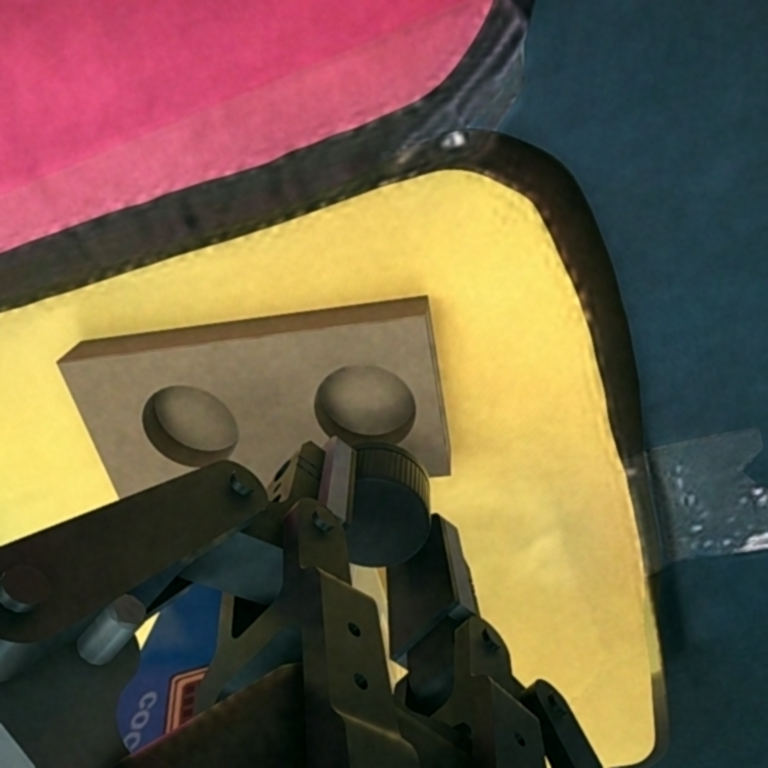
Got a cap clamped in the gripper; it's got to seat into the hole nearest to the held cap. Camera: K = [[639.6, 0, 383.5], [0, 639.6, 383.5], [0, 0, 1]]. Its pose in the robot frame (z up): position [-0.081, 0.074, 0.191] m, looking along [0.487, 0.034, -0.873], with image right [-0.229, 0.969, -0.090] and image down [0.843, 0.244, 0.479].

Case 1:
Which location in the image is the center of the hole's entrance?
[364, 409]
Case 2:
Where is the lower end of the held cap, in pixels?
[376, 486]
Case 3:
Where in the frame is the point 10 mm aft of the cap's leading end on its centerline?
[374, 508]
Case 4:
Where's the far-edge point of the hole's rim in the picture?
[357, 451]
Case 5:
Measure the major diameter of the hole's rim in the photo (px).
103
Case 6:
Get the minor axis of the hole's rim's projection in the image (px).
87
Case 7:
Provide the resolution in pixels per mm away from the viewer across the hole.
2.7
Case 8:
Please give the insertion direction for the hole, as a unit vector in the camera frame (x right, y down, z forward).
[0.09, -0.48, 0.87]
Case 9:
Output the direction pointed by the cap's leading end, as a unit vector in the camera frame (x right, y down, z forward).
[0.05, -0.44, 0.90]
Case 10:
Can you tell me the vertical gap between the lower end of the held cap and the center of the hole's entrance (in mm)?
29
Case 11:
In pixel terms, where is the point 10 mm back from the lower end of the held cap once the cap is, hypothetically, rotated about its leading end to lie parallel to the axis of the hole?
[372, 509]
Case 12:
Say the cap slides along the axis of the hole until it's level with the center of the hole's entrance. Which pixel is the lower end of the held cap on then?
[385, 431]
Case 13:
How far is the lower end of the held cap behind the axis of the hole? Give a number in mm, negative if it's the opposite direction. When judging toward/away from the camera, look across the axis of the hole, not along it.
6
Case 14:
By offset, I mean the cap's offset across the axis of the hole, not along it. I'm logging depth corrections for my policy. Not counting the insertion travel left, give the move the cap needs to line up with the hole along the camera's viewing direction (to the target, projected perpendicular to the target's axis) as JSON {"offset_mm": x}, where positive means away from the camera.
{"offset_mm": -6}
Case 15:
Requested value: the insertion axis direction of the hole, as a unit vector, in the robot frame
[0.00, 0.00, -1.00]
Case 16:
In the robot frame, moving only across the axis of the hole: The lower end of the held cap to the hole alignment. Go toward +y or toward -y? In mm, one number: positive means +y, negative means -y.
-8
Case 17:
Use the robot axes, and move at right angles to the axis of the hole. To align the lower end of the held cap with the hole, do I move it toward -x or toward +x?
-x
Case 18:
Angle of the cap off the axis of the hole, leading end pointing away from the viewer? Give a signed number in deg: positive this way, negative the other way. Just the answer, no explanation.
3.0
